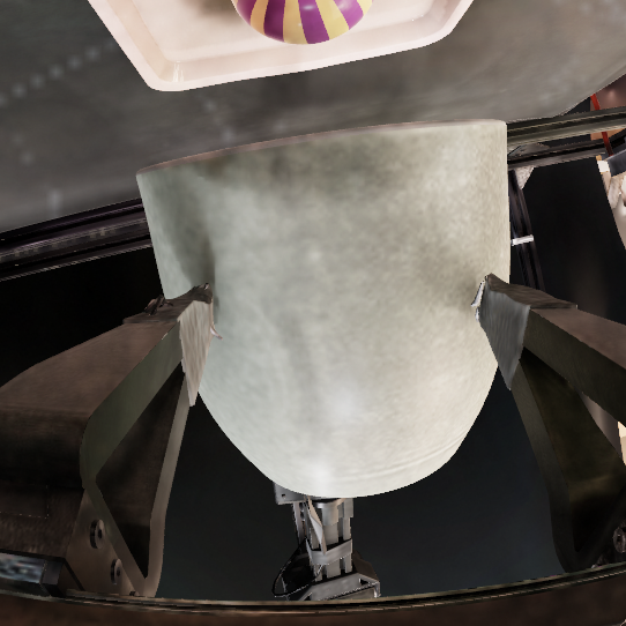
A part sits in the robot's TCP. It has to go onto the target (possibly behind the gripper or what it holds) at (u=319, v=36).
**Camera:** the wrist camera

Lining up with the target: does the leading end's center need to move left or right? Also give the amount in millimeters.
Right, 7.8 mm
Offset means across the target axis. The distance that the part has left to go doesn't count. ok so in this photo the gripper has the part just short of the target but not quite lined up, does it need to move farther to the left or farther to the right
farther to the right
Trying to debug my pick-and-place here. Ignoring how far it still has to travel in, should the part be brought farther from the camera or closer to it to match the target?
Farther
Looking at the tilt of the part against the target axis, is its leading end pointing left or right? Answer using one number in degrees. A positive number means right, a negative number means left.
6
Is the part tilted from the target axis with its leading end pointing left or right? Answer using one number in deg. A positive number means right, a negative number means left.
6
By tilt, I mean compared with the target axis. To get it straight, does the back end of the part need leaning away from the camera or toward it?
Toward the camera
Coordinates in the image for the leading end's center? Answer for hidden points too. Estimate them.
(322, 142)
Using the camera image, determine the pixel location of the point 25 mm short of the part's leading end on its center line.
(331, 215)
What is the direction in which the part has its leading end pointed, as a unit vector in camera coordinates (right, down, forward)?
[-0.13, -0.98, -0.14]
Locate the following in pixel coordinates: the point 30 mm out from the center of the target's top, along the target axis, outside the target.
(338, 112)
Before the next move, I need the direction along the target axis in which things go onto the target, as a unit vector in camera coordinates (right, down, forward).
[-0.21, -0.98, 0.07]
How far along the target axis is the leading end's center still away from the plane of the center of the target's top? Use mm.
40.1 mm
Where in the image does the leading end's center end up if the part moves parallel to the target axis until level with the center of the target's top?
(297, 37)
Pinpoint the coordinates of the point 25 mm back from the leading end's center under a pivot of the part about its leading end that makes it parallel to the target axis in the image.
(338, 213)
